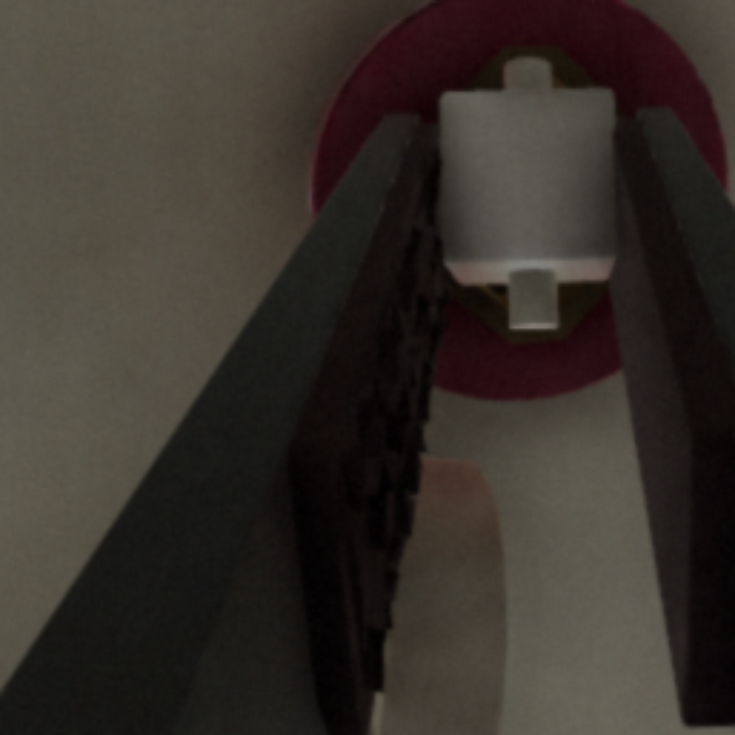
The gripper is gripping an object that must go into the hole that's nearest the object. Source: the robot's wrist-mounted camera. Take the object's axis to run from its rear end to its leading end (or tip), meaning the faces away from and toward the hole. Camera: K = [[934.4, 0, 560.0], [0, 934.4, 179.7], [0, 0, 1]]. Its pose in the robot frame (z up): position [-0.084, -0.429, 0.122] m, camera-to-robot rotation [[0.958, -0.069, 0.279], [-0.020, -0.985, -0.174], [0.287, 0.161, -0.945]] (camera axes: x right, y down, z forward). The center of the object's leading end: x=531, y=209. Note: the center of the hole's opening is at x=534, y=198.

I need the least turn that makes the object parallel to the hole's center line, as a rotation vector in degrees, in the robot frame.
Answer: [24, 14, 0]
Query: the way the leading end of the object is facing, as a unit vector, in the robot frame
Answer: [0.24, -0.41, -0.88]
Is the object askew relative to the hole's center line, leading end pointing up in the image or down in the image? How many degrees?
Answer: down, 24°
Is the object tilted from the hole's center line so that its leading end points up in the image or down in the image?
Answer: down
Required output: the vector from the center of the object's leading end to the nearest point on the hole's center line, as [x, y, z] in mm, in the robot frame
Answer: [2.2, -0.2, 0.0]
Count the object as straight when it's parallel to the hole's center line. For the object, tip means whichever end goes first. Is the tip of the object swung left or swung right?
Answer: It's swung right.
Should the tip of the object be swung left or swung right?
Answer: It should be swung left.
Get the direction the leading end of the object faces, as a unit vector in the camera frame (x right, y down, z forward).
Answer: [-0.01, 0.24, 0.97]
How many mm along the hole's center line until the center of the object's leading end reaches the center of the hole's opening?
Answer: 6.9 mm
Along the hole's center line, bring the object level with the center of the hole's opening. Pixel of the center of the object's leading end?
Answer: x=517, y=198
